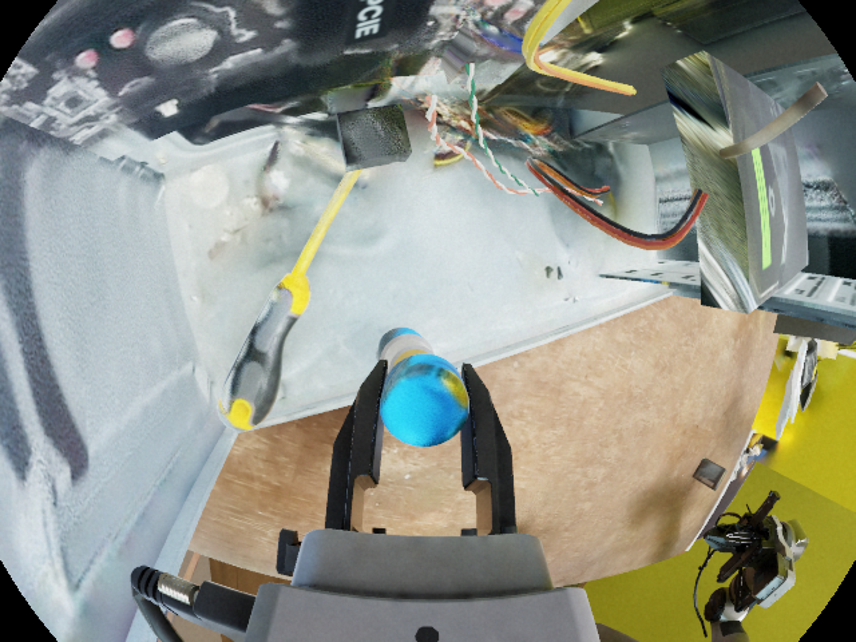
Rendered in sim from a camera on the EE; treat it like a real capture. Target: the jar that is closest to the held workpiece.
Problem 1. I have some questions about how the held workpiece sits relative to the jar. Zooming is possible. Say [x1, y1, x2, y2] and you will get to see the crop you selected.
[350, 280, 520, 450]
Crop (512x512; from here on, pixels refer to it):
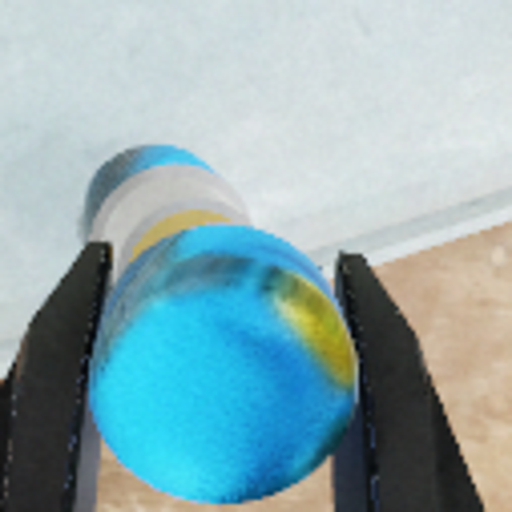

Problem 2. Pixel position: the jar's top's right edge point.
(269, 267)

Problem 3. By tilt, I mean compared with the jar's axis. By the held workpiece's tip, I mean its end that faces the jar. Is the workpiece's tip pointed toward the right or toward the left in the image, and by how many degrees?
Toward the right, 14°

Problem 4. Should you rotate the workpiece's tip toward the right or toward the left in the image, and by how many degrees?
Toward the left, 14°

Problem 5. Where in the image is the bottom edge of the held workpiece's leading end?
(222, 445)

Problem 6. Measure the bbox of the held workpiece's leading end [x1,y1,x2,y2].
[101, 223, 341, 444]

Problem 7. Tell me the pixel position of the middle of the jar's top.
(193, 274)

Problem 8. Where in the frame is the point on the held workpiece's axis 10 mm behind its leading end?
(223, 367)

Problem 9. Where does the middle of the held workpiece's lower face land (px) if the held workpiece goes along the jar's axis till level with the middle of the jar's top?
(168, 260)

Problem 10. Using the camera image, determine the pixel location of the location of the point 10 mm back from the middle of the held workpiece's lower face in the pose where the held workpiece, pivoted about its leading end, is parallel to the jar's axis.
(241, 366)

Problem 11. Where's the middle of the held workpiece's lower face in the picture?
(221, 338)

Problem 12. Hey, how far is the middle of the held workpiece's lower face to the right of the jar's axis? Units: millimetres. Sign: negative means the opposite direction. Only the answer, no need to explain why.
-4

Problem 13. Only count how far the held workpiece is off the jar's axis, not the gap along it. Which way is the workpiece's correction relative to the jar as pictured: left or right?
Right

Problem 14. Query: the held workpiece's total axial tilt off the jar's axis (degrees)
14
